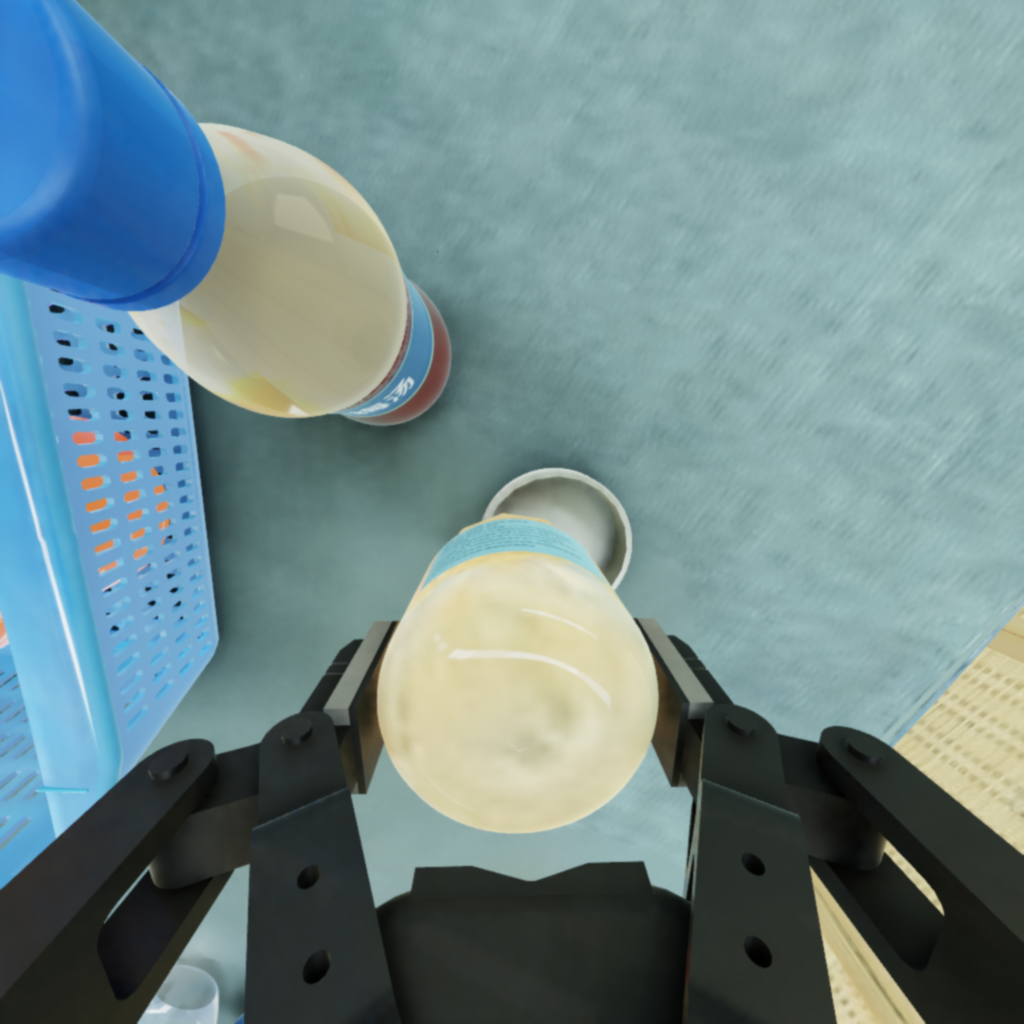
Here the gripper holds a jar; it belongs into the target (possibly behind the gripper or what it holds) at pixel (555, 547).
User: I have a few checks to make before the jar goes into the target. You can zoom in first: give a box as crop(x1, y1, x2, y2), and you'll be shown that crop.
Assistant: crop(300, 470, 670, 840)
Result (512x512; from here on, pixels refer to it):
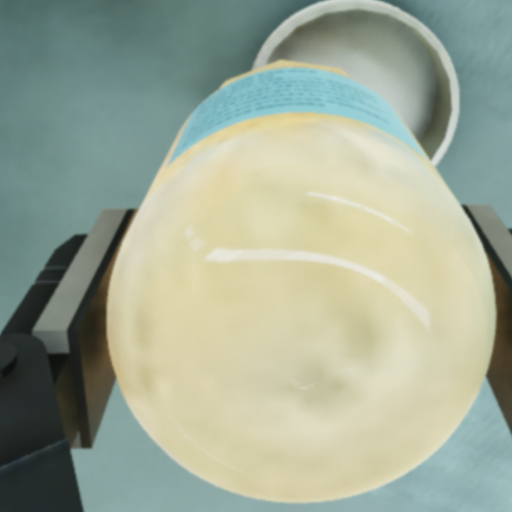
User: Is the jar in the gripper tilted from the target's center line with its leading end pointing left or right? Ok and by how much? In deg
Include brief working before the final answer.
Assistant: Leading end at [293, 167]
50 mm back along its center line: [299, 269]
If it were straight, that would be at [297, 267]
The difference has a component of 1.0 px right
At about 5.05 px/mm, that's 1.0 / 5.05 = 0.2 mm
Its rear end leans asin(0.2 / 50) = 0° that way
So: 0°
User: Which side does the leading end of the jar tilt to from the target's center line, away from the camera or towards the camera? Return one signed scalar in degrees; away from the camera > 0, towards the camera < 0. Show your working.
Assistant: If it were straight, the jar would be seen about 23° from end-on
It's seen about 23° from end-on
Its rear end leans 23 - 23 = 0°
So: 0
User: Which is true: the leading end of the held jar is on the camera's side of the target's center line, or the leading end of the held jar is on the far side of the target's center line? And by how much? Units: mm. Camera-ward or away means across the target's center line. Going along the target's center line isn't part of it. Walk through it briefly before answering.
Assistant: Leading end at [293, 167], target at [353, 107]
Gap along the axis ≈ 24.4 mm
Pushed straight in, it lands at [292, 138]
Its miss has a component of 17.0 px away from the camera
Scale that way ≈ 2.92 px/mm
Offset = 17.0 / 2.92 = 5.8 mm
So: far side, 5.8 mm
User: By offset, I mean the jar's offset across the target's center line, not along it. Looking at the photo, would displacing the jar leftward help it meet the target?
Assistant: No
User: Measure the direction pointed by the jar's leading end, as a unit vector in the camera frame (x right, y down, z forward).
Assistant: [-0.02, -0.21, 0.98]
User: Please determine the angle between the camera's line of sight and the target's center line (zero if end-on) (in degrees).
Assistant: 18°
